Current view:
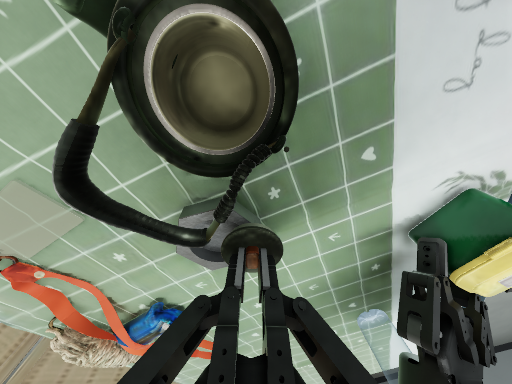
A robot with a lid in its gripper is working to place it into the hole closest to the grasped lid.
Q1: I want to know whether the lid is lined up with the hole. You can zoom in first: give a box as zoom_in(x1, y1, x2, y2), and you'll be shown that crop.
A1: zoom_in(130, 120, 360, 350)
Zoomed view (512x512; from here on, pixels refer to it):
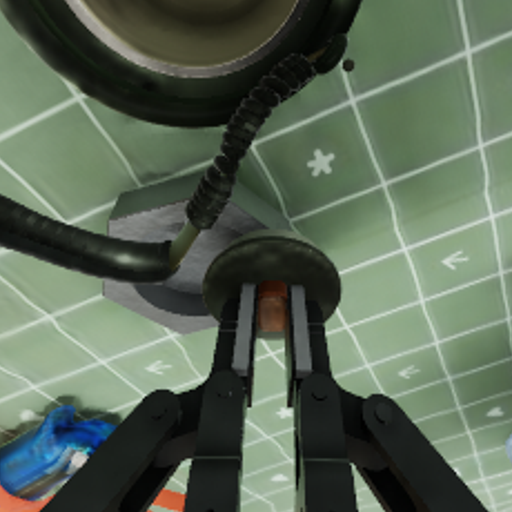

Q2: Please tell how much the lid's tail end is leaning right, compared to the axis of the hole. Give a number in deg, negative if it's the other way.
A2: -5

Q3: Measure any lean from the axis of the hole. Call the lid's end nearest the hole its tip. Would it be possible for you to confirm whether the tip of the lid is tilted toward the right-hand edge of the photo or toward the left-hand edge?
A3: It is tilted toward the right-hand edge.

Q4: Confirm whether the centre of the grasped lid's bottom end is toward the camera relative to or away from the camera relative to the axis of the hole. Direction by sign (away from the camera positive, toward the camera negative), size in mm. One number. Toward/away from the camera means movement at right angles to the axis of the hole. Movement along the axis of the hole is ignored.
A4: -4

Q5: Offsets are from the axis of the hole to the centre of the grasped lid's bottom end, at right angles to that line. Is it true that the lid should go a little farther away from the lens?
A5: Yes
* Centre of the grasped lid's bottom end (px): (272, 270)
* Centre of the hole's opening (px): (197, 272)
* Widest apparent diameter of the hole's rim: 135 px
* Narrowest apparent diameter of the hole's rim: 95 px
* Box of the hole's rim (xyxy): [128, 221, 262, 316]
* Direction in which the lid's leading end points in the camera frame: [-0.01, -0.48, 0.88]
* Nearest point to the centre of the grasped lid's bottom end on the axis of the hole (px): (196, 279)
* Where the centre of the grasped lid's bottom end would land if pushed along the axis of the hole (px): (271, 264)
